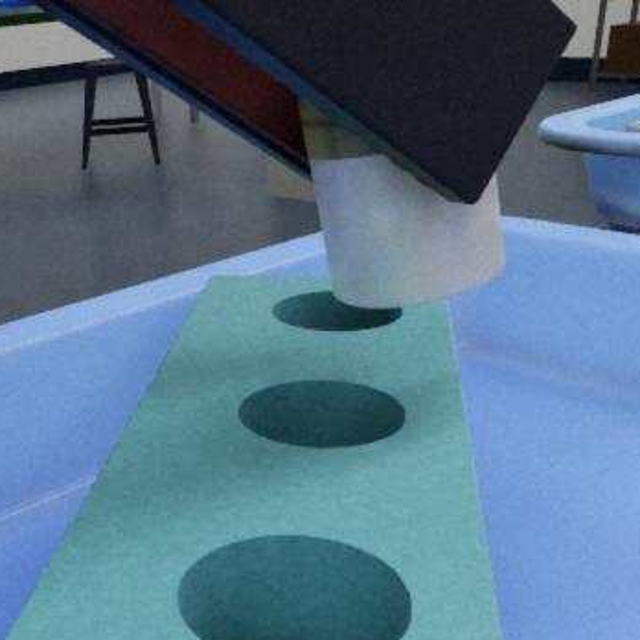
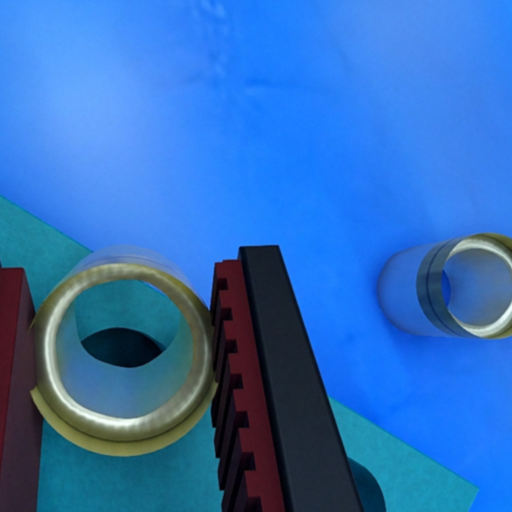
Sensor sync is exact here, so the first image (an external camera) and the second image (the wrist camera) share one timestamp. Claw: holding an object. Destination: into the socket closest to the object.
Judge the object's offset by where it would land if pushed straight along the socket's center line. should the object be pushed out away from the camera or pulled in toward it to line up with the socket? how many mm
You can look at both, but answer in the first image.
pulled in toward the camera, 7.4 mm
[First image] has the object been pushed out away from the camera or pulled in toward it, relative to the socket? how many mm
pushed out away from the camera, 7.4 mm
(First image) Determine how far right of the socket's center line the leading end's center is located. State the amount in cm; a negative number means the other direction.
1.23
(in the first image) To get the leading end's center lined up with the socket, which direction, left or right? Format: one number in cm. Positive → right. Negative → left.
-1.23
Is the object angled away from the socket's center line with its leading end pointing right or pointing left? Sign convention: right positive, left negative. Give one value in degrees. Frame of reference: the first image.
11
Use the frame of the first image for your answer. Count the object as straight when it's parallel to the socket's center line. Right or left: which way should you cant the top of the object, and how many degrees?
Right, 11 degrees
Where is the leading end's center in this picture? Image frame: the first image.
[417, 278]
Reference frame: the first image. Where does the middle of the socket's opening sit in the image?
[321, 411]
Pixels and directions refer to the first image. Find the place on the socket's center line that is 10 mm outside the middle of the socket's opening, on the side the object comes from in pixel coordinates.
[323, 346]
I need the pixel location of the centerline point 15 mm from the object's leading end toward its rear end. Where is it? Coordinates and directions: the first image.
[402, 172]
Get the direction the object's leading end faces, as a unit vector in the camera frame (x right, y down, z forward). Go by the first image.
[0.26, 0.88, 0.39]
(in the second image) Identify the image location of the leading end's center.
[126, 314]
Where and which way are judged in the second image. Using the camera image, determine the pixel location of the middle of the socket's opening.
[120, 390]
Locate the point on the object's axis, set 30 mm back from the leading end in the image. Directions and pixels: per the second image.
[123, 361]
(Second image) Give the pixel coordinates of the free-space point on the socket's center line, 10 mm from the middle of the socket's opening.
[123, 397]
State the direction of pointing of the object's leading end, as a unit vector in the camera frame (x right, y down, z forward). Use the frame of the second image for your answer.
[-0.01, -0.09, 1.00]
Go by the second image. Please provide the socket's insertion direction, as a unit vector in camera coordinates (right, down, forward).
[-0.10, 0.09, 0.99]
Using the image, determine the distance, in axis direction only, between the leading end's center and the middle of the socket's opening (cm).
1.78 cm
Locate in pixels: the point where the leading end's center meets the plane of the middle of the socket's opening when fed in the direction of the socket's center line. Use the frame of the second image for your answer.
[120, 314]
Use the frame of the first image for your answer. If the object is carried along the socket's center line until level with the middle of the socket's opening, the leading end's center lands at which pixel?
[409, 394]
